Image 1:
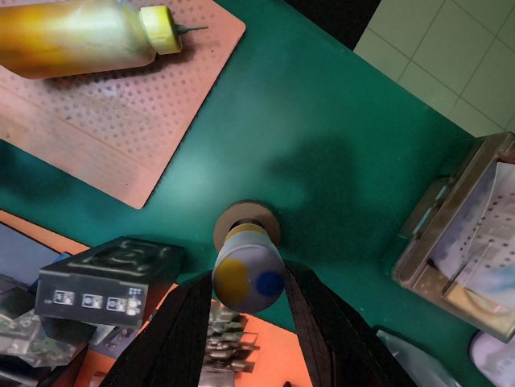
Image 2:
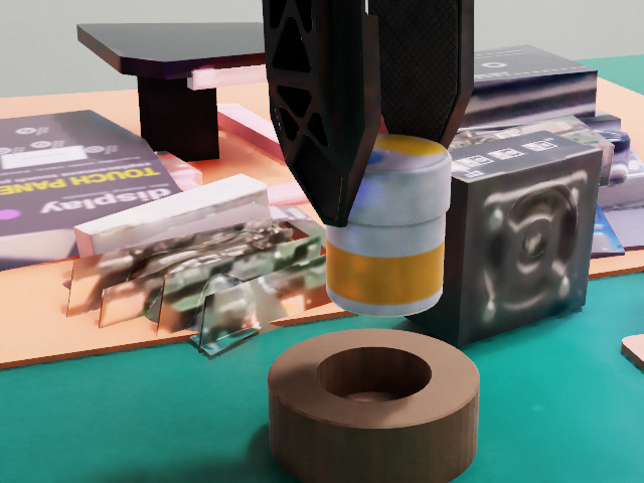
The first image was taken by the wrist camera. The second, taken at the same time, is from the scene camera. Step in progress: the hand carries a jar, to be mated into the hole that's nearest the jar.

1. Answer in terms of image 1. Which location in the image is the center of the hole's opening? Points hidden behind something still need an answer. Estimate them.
[247, 236]
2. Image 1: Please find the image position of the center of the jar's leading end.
[247, 244]
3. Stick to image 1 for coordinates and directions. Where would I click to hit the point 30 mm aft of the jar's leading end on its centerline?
[247, 269]
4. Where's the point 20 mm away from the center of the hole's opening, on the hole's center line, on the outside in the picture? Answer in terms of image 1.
[247, 246]
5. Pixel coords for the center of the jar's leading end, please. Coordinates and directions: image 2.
[384, 293]
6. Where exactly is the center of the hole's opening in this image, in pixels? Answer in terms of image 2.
[373, 373]
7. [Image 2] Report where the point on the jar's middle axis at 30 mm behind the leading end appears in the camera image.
[387, 186]
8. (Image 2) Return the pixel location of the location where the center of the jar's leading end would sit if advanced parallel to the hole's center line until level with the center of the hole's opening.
[383, 377]
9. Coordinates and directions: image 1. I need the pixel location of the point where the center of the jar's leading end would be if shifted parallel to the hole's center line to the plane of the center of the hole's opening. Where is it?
[247, 232]
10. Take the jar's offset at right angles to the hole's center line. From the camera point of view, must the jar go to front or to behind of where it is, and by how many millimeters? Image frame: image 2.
To behind, 2 mm
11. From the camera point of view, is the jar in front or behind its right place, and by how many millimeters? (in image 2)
In front, 2 mm
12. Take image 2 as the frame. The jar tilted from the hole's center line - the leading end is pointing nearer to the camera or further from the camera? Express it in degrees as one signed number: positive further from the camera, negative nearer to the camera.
+0.8
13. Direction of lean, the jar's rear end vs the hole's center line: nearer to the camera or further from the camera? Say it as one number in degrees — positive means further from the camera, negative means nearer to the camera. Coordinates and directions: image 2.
-0.8
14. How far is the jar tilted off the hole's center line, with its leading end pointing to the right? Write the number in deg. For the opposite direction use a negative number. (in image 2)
-1.0
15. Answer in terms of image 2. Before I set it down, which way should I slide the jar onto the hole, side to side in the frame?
Left
